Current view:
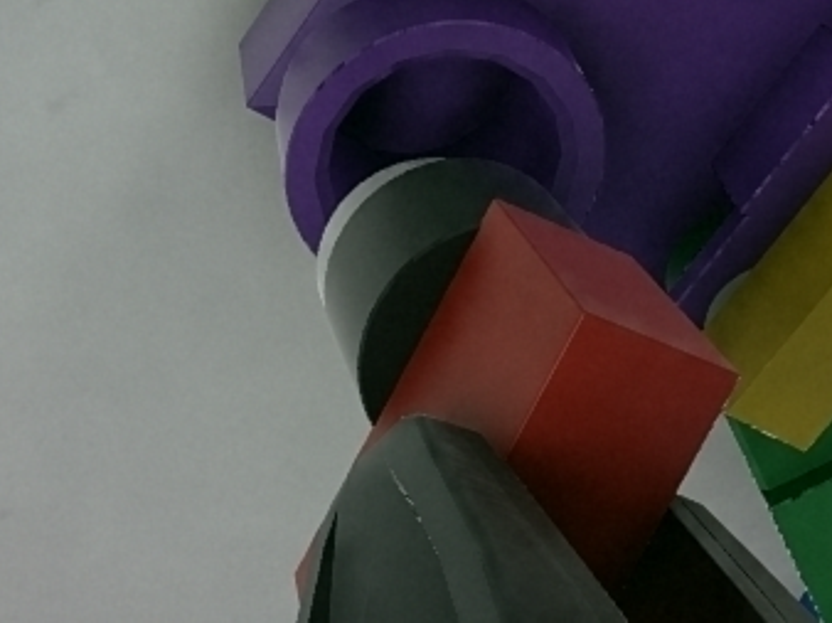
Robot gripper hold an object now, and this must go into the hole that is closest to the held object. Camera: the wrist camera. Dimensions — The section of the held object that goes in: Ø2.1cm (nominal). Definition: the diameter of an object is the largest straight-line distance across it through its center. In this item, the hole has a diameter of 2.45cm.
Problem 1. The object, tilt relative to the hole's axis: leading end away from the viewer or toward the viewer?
Away
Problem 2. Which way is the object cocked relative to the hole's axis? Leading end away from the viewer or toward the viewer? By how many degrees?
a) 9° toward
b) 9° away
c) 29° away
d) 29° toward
b
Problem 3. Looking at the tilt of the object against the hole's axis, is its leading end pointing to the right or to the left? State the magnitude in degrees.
7° left
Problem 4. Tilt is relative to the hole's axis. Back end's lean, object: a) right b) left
a
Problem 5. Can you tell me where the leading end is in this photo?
[419, 253]
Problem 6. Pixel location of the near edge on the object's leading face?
[389, 161]
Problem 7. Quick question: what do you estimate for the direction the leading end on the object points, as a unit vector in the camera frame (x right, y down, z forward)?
[-0.29, -0.25, 0.92]
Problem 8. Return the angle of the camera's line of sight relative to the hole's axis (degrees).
32
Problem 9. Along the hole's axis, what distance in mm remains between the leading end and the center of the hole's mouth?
12 mm
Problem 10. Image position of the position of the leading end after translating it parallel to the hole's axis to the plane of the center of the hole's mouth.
[402, 189]
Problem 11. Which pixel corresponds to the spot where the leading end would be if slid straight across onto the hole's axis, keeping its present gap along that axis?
[469, 231]
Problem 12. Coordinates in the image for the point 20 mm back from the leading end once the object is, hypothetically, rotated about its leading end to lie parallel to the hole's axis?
[454, 379]
